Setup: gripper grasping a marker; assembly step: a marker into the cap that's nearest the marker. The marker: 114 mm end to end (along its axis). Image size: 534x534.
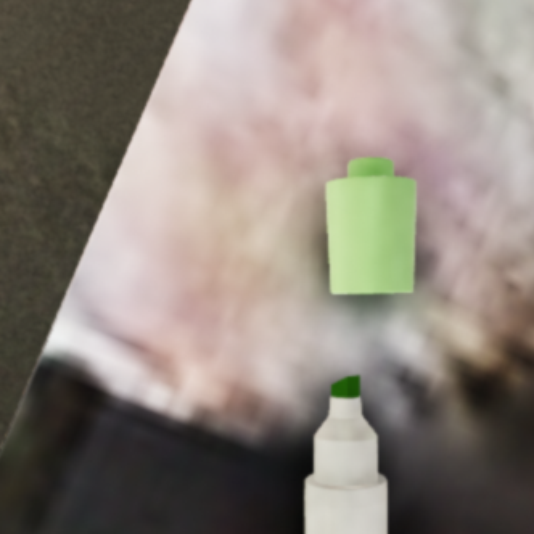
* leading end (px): (347, 375)
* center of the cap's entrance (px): (372, 293)
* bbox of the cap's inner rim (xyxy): [340, 292, 404, 293]
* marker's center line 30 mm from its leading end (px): (348, 518)
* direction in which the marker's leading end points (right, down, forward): [-0.01, -0.99, -0.15]

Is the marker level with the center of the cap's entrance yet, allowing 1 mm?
no
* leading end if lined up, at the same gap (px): (372, 370)
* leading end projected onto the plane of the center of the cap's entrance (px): (346, 293)
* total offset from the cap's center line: 9.6 mm
